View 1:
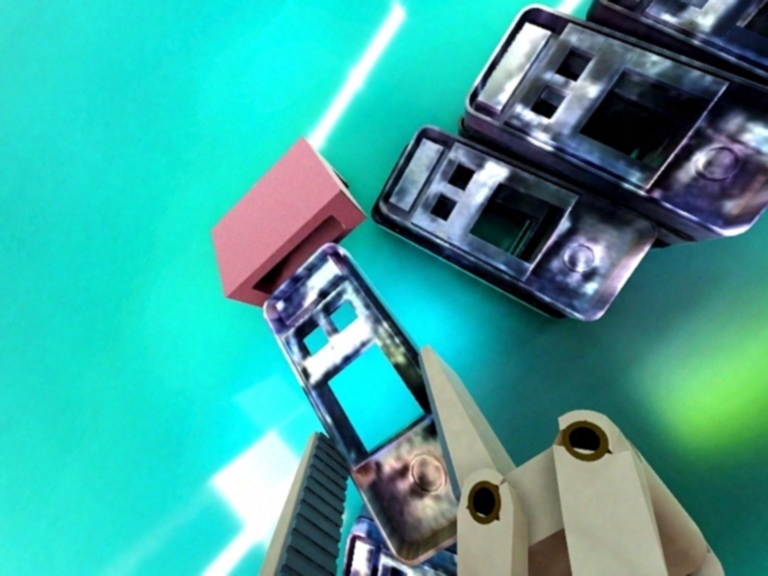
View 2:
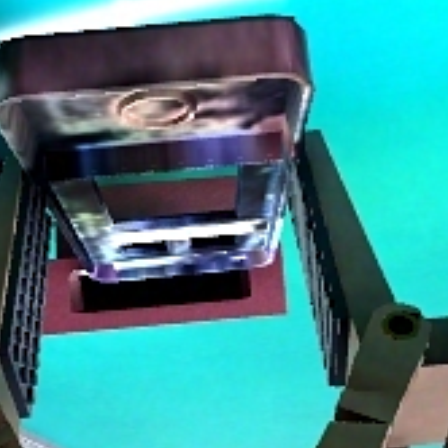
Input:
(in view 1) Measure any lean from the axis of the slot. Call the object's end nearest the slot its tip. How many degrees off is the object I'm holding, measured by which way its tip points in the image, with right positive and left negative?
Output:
-8°
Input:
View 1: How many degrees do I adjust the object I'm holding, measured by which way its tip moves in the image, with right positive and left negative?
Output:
8°
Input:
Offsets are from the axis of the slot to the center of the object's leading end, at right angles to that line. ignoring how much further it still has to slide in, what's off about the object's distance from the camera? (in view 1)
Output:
it's too far
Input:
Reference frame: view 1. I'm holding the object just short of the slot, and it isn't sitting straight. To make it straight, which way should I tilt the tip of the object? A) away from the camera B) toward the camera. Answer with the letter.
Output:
A
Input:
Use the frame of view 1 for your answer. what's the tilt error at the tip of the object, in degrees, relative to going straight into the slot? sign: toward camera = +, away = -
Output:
+10°
